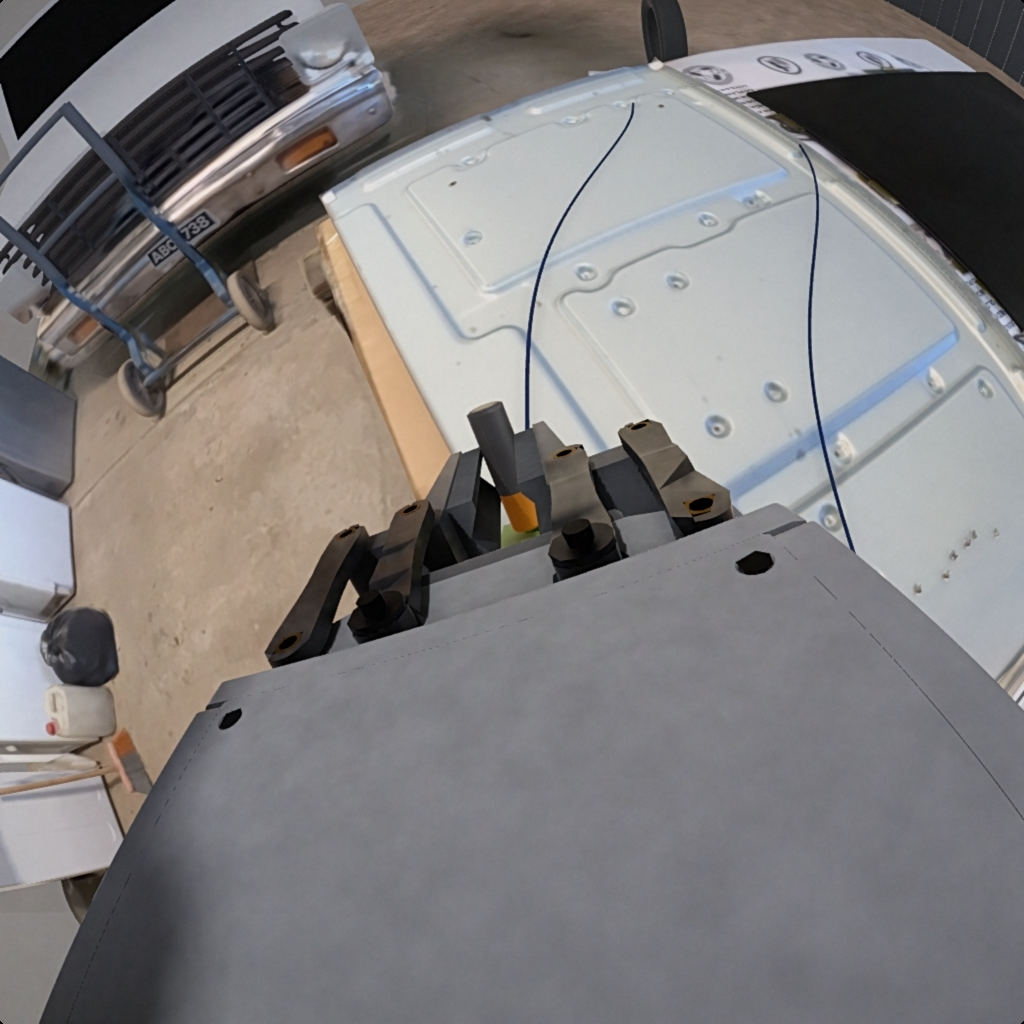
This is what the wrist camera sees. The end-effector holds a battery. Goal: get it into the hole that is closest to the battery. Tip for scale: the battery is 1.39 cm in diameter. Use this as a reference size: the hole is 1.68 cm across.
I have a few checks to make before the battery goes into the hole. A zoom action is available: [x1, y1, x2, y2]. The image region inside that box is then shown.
[420, 360, 620, 560]
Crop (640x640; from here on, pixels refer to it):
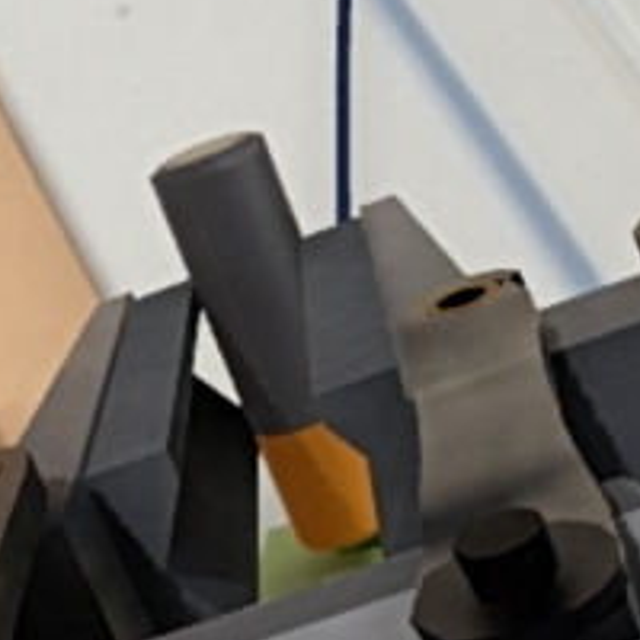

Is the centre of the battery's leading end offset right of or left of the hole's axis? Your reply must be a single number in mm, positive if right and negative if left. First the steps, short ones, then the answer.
Leading end at (355, 533), hole at (391, 525)
Gap along the axis ≈ 1.1 mm
Pushed straight in, it lands at (358, 541)
Its miss has a component of 36.9 px left
Scale that way ≈ 8.15 px/mm
Offset = 36.9 / 8.15 = 4.5 mm
Answer: -4.5

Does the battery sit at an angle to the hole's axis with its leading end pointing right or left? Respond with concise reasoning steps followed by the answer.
Leading end at (355, 533)
50 mm back along its center line: (204, 152)
If it were straight, that would be at (218, 142)
The difference has a component of 14.9 px left
At about 8.7 px/mm, that's 14.9 / 8.7 = 1.7 mm
Its rear end leans asin(1.7 / 50) = 2° that way, so its leading end points right
Answer: Right

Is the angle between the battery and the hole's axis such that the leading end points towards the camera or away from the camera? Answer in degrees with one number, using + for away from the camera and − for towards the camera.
10

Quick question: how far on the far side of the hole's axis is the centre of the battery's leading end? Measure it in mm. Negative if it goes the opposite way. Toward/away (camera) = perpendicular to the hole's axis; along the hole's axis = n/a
-2.2
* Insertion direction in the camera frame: [0.33, 0.92, 0.19]
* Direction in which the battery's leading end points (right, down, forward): [0.35, 0.87, 0.36]
